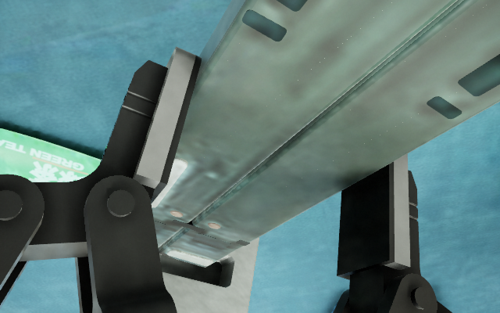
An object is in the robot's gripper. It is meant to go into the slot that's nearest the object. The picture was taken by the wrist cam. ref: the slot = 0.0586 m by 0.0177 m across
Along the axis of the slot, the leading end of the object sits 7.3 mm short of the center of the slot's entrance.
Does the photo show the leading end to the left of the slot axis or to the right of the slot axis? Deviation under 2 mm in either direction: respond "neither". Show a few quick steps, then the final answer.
Leading end at (158, 240), slot at (183, 260)
Gap along the axis ≈ 7.3 mm
Pushed straight in, it lands at (155, 243)
Its miss has a component of 29.5 px to the left
Scale that way ≈ 1.82 px/mm
Offset = 29.5 / 1.82 = 16.2 mm
Answer: Left

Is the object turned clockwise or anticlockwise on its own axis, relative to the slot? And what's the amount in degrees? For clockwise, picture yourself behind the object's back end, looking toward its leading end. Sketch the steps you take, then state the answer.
Across its leading end, its midline runs from (105, 224) to (207, 255)
Matched to the slot, that would run from (104, 225) to (207, 254)
So it's rolled about 1° clockwise
Answer: 1 degree clockwise

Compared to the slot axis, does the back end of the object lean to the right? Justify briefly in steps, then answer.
Leading end at (158, 240)
50 mm back along its center line: (189, 212)
If it were straight, that would be at (184, 216)
The difference has a component of 5.3 px to the right
At about 2.26 px/mm, that's 5.3 / 2.26 = 2.3 mm
Its back end leans asin(2.3 / 50) = 3° that way, so its leading end points to the left
Answer: Yes

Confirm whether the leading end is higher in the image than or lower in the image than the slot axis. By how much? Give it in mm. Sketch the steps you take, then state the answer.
Leading end at (158, 240), slot at (183, 260)
Gap along the axis ≈ 7.3 mm
Pushed straight in, it lands at (155, 243)
Its miss has a component of 14.7 px toward the top of the picture
Scale that way ≈ 1.86 px/mm
Offset = 14.7 / 1.86 = 7.9 mm
Answer: 7.9 mm higher

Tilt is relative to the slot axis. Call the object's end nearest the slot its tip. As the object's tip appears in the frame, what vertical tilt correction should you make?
Tip tilted up

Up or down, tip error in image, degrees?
Down 3°

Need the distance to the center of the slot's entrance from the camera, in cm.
25.2 cm

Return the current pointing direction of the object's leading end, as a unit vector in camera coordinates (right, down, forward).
[-0.44, 0.39, 0.81]

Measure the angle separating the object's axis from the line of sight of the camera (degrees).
21

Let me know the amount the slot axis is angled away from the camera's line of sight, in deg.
18
